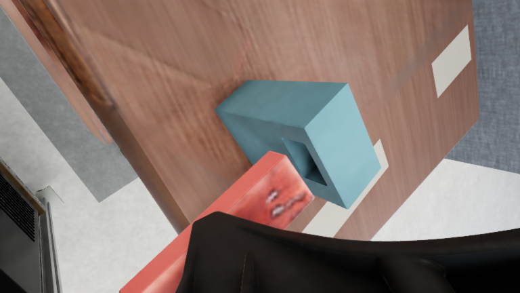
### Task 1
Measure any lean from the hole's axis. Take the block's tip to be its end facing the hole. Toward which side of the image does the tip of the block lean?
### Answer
Right
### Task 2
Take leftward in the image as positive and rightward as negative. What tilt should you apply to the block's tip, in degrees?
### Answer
3°
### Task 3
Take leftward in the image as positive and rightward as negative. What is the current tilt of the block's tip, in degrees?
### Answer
-3°
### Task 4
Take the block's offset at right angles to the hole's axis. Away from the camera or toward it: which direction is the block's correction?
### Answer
Away from the camera.
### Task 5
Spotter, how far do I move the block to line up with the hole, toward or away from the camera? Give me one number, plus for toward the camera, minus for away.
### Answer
-2 mm
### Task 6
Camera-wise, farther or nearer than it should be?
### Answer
Nearer
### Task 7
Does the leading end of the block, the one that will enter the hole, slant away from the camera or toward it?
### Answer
toward
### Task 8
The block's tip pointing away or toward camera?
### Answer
toward
